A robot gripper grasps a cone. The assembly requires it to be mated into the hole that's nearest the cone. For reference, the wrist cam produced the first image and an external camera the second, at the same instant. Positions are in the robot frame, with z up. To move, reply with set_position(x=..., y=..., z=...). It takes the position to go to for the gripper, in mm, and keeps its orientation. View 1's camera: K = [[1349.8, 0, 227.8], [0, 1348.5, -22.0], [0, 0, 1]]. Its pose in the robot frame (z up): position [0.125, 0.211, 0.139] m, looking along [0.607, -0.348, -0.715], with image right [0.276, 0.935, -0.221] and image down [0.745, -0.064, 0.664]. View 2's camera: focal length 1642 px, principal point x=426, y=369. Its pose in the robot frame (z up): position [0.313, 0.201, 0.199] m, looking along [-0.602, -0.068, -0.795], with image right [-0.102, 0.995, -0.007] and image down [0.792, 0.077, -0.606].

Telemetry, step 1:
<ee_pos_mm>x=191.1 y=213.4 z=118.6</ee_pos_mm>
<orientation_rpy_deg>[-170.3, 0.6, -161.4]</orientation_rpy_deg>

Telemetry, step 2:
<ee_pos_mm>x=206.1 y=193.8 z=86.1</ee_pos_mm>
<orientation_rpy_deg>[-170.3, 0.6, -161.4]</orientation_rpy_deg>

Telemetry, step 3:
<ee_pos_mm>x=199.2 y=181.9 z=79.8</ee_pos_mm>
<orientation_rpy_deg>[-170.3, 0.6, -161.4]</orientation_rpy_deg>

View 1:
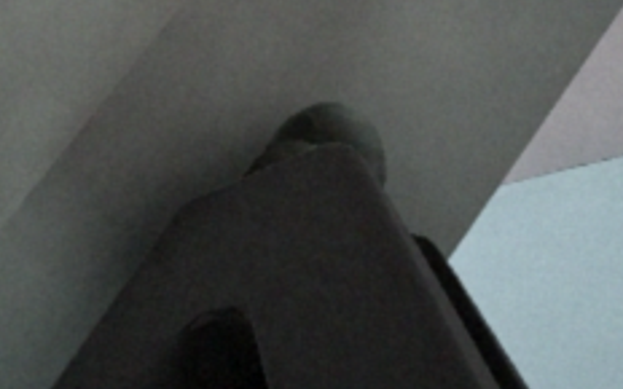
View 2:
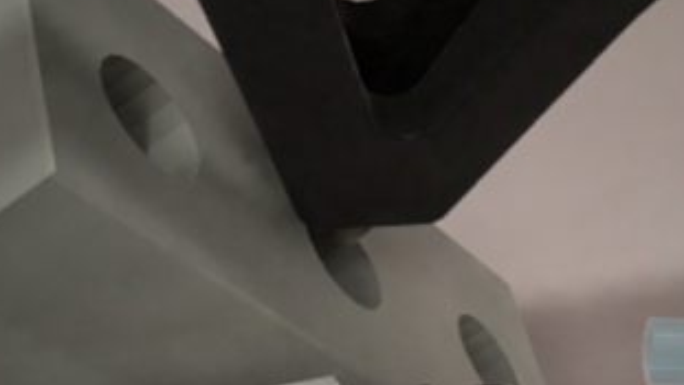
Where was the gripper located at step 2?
x=206.1 y=193.8 z=86.1
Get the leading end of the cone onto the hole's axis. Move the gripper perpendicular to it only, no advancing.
set_position(x=201.9, y=184.4, z=77.5)
